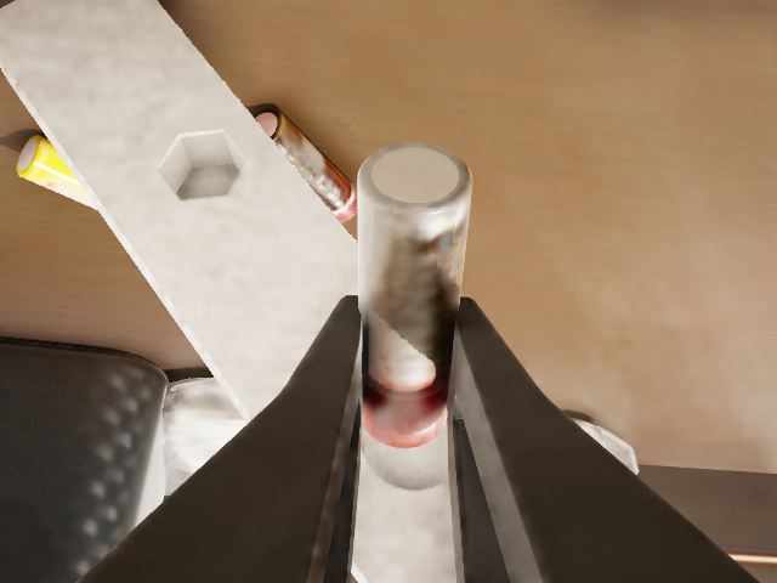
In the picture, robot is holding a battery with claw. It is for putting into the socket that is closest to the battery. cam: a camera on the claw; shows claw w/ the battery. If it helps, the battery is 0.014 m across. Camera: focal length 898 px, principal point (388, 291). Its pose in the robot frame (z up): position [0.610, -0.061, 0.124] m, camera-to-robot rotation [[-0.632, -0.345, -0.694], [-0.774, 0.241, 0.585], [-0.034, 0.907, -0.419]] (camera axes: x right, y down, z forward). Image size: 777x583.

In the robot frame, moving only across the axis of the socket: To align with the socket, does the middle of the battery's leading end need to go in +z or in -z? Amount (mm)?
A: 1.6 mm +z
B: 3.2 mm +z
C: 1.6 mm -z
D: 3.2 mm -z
C
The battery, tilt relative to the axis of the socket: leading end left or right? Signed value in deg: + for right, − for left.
-1
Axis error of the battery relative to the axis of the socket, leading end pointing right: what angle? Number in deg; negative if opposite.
-1
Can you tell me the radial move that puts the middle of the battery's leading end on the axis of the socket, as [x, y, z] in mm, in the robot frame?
[-1.2, -1.6, -1.6]
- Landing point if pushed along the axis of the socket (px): (402, 445)
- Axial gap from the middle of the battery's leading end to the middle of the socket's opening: 17.1 mm
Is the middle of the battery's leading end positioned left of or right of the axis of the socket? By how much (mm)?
Left, 2.0 mm
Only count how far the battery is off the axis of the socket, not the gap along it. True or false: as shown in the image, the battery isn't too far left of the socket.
False
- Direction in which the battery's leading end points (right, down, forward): [-0.02, 0.69, 0.72]
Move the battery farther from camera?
Yes
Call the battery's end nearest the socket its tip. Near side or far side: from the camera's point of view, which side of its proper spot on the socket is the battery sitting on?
Near side
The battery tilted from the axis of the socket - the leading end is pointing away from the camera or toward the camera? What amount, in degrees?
Toward, 19°
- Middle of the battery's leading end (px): (402, 417)
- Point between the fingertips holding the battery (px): (406, 326)
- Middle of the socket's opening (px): (413, 437)
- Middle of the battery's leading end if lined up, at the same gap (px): (415, 408)
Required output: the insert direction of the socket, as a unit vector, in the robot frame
[-0.78, 0.62, 0.00]
